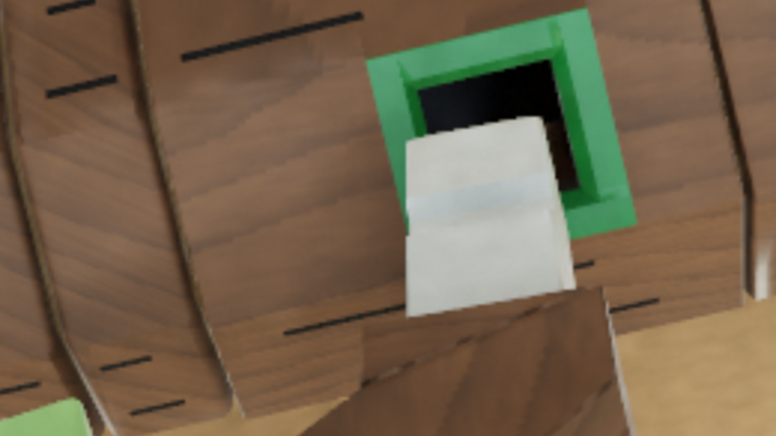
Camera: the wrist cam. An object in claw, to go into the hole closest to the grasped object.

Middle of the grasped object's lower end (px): [485, 168]
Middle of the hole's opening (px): [501, 142]
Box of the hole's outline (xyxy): [410, 52, 592, 232]
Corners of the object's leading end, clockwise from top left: [418, 129], [530, 108], [552, 205], [442, 225]
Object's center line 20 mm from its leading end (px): [494, 289]
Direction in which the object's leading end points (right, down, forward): [0.10, -0.39, 0.91]
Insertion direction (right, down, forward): [0.04, -0.09, 0.99]
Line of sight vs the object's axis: 29°
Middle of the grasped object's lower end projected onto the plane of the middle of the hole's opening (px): [476, 150]
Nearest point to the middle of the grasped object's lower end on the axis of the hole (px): [511, 159]
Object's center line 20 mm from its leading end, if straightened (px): [512, 218]

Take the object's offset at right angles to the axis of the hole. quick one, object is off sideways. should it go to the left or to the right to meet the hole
to the right

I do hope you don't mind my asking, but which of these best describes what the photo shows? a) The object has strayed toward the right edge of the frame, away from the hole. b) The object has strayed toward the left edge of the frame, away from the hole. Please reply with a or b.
b

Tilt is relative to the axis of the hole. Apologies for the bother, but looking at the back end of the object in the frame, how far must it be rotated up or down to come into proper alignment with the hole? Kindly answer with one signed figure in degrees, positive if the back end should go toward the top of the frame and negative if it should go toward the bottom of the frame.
+18°

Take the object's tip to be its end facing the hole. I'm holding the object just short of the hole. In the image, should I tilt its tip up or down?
Down

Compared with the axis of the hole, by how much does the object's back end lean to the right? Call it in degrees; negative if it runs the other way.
-3

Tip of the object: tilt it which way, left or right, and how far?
3° to the left

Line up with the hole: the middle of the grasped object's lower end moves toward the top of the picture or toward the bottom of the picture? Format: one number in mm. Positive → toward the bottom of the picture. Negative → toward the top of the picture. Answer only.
-1
